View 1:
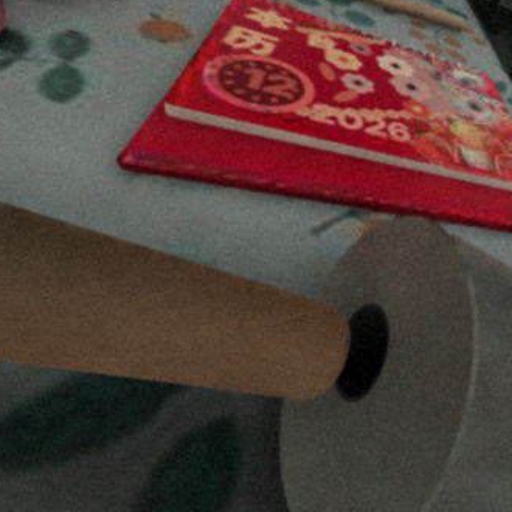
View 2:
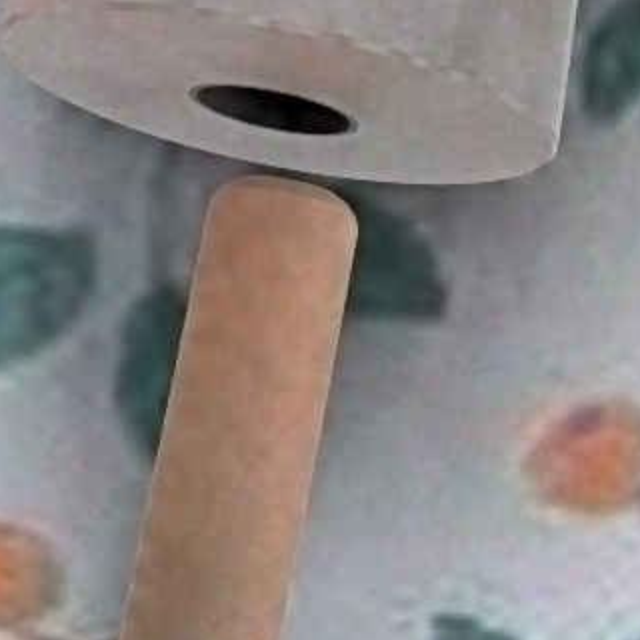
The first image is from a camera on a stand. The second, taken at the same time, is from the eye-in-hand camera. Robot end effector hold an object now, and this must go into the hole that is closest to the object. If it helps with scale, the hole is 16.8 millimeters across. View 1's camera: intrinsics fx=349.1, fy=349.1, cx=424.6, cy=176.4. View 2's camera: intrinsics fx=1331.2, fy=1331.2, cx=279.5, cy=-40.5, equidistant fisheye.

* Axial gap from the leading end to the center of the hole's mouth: 7 mm
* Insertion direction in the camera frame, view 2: [0.20, -0.92, 0.34]
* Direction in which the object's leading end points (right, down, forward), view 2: [0.19, -0.92, 0.34]
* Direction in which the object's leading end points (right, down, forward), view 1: [0.70, 0.46, 0.54]

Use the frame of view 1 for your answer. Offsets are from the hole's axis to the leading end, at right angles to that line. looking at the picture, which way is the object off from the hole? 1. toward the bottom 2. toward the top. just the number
1
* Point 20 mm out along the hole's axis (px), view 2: [235, 295]
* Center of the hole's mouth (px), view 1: [360, 349]
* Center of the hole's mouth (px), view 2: [273, 111]
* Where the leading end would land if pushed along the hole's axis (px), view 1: [368, 360]
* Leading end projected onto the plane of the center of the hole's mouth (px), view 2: [304, 111]
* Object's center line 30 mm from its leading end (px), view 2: [234, 467]
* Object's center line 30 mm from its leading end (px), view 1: [155, 313]

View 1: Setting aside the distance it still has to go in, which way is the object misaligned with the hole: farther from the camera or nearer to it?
Nearer

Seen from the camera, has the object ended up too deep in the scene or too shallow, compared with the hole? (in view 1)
Too shallow
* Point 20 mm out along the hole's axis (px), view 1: [268, 326]
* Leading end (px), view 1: [337, 353]
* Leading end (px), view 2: [290, 179]

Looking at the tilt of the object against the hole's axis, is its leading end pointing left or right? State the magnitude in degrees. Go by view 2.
Left, 1°

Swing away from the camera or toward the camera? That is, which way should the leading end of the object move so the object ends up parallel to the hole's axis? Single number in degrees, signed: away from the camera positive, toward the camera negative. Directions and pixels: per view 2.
0
